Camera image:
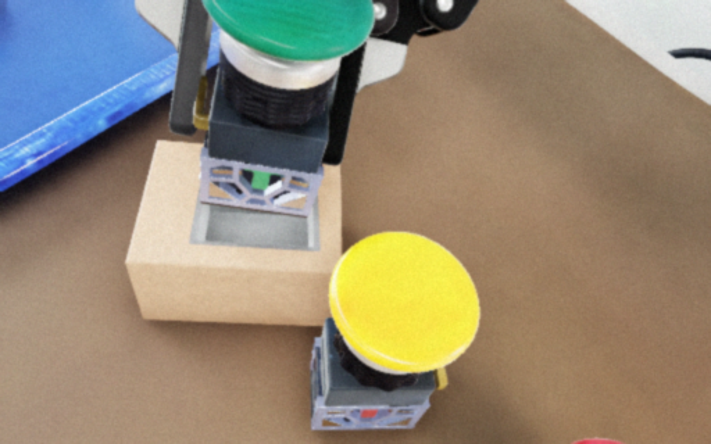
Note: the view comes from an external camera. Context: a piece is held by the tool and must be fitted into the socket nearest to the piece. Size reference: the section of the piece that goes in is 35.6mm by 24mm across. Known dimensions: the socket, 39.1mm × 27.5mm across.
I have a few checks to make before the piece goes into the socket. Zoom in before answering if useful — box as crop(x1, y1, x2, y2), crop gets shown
crop(110, 0, 460, 350)
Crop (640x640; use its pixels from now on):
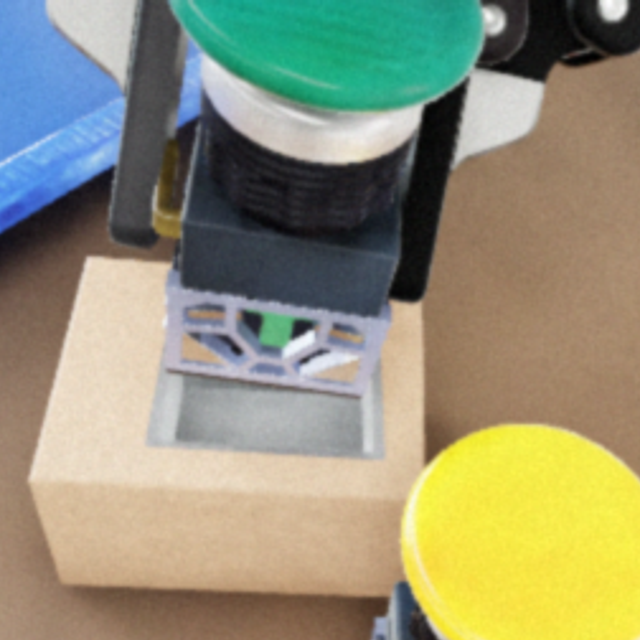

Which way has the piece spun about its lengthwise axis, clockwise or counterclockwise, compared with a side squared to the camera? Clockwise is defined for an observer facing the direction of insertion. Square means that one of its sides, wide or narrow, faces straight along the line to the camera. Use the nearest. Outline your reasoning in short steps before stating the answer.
Across its bottom, its midline runs from [173, 323] to [364, 351]
Square to the camera, that would run from [174, 318] to [364, 356]
So it's rolled about 4° counterclockwise
=> counterclockwise

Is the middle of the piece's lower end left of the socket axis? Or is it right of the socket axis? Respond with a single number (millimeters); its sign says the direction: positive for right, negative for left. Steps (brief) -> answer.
Bottom at [270, 337], socket at [272, 388]
Gap along the axis ≈ 12.0 mm
Pushed straight in, it lands at [270, 378]
Its miss has a component of 2.9 px left
Scale that way ≈ 5.27 px/mm
Offset = 2.9 / 5.27 = 0.6 mm
=> -0.6

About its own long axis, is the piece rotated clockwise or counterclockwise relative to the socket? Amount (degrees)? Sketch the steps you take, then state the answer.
Across its bottom, its midline runs from [173, 323] to [364, 351]
Matched to the socket, that would run from [173, 324] to [364, 350]
So it's rolled about 1° clockwise
=> clockwise, 1 deg

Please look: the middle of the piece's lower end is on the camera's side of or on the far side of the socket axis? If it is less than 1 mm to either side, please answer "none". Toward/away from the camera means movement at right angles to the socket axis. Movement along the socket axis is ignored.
far side

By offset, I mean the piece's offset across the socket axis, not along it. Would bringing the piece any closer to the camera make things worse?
No

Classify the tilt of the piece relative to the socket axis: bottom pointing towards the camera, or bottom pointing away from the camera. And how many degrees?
away, 6 deg
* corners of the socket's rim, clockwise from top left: [177, 326], [374, 341], [372, 453], [158, 440]
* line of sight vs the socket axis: 38 deg
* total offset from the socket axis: 2.4 mm
